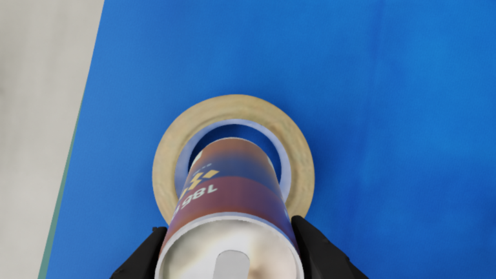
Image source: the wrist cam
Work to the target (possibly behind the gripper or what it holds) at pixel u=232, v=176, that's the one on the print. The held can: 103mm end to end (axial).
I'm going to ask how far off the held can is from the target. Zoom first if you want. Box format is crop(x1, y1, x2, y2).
crop(100, 19, 360, 279)
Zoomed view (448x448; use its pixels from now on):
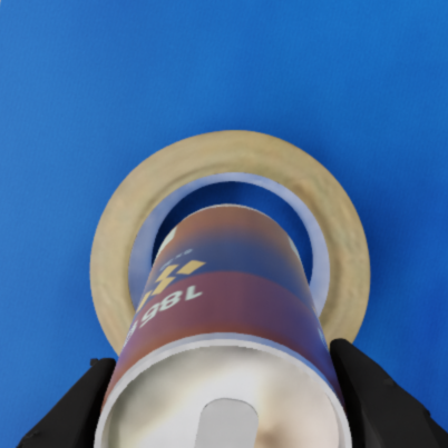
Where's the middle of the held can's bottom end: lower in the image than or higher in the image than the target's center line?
higher
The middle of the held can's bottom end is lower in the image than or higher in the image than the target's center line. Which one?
higher
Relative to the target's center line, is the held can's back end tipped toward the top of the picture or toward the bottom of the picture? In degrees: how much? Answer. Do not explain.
down, 16°
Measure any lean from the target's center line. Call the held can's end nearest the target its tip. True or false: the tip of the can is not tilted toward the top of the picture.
False
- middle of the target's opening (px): [229, 270]
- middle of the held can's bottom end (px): [228, 270]
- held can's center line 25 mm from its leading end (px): [227, 298]
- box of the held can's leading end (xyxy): [159, 204, 297, 333]
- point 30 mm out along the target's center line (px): [226, 278]
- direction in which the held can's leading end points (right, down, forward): [-0.03, -0.26, 0.97]
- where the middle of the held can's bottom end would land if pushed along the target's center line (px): [229, 268]
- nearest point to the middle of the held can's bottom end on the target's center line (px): [228, 273]
